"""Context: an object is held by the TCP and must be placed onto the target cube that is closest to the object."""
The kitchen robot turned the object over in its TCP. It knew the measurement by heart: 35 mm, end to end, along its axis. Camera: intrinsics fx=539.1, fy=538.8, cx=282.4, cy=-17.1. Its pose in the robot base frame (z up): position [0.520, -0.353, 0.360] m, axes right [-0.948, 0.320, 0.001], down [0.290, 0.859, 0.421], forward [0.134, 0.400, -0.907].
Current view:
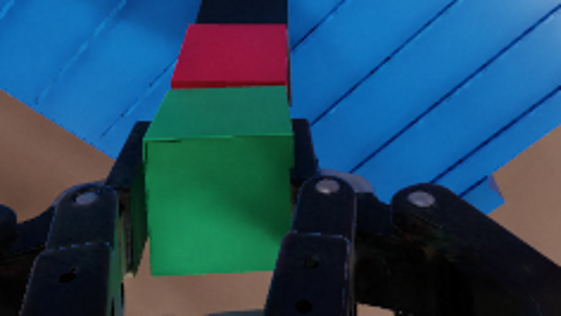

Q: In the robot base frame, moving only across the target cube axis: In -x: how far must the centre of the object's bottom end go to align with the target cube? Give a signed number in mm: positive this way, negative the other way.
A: -0.1
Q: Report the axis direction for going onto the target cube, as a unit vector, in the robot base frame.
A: [0.00, 0.00, -1.00]
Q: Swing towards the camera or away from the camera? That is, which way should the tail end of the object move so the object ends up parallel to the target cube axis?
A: Away
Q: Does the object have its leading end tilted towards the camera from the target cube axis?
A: No
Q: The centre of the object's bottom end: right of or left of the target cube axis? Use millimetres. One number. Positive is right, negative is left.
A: 0.1
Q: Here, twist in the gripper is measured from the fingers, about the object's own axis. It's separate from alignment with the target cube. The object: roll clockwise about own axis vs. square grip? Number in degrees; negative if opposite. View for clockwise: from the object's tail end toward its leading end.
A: 1
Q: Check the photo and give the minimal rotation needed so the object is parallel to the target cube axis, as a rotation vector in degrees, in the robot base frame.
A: [-15, 8, 0]
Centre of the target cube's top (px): x=230, y=128
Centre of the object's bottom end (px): x=229, y=143
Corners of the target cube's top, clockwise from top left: x=169, y=81, x=287, y=81, x=287, y=170, x=178, y=171
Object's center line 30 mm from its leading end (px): x=222, y=195
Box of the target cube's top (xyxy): [169, 81, 287, 171]
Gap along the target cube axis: 6.9 mm
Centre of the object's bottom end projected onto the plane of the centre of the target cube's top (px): x=231, y=127
